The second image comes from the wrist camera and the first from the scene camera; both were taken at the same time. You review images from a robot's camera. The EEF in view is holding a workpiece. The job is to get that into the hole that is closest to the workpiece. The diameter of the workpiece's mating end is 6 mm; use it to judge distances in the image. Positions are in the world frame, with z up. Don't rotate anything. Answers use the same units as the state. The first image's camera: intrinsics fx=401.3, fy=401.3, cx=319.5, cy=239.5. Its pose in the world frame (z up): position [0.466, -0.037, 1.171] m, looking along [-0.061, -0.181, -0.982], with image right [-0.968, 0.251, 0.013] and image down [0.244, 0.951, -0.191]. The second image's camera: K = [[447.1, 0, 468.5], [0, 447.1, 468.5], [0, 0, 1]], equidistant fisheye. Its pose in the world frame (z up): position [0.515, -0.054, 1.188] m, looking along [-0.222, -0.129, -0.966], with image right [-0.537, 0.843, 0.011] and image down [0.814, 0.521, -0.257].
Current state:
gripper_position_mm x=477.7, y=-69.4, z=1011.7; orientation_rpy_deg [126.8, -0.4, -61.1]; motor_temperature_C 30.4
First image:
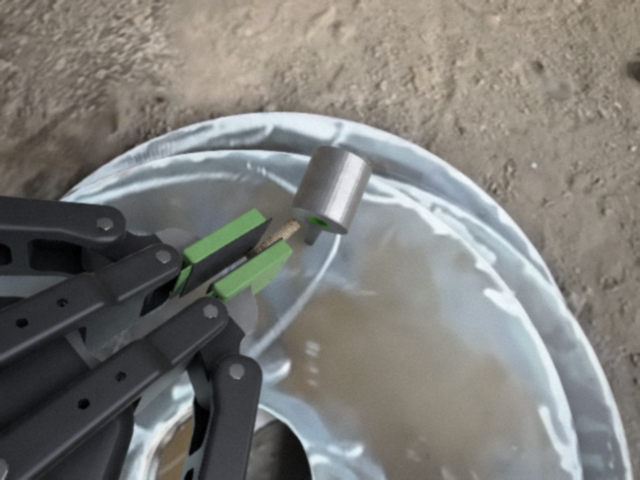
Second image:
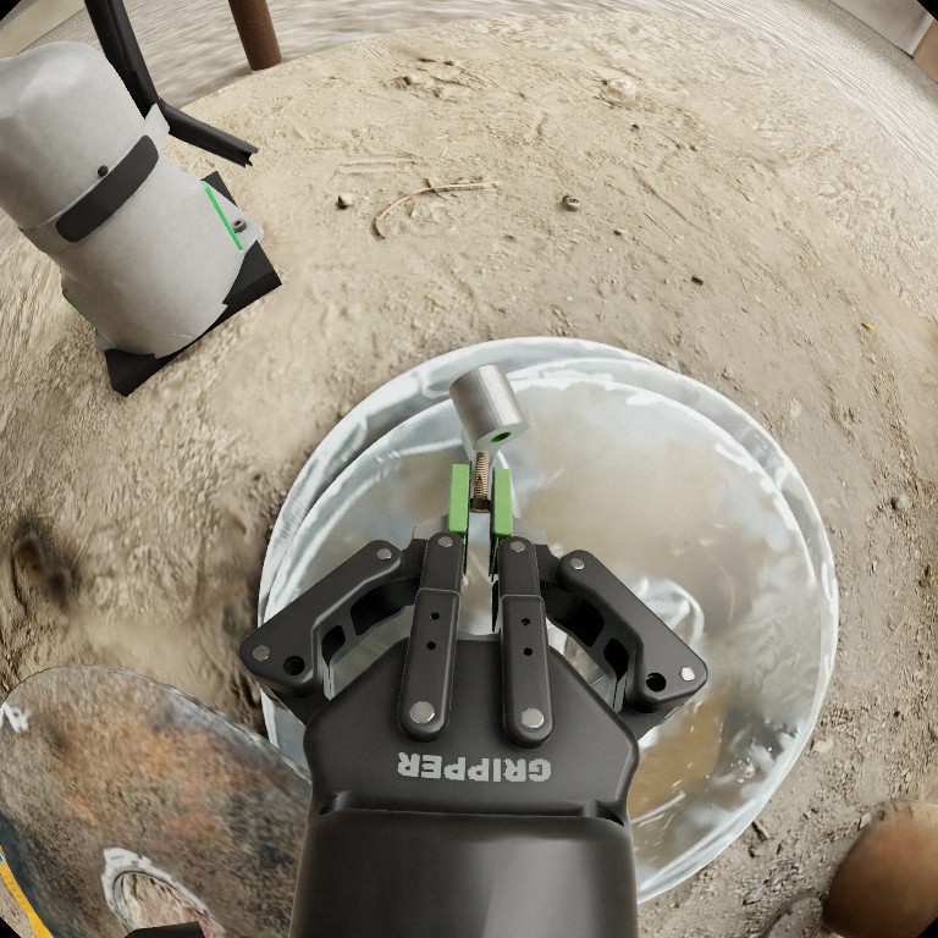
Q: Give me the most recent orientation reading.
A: [126.8, -0.4, -61.1]
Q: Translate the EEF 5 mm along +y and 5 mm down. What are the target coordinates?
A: x=477.7, y=-64.4, z=1006.7
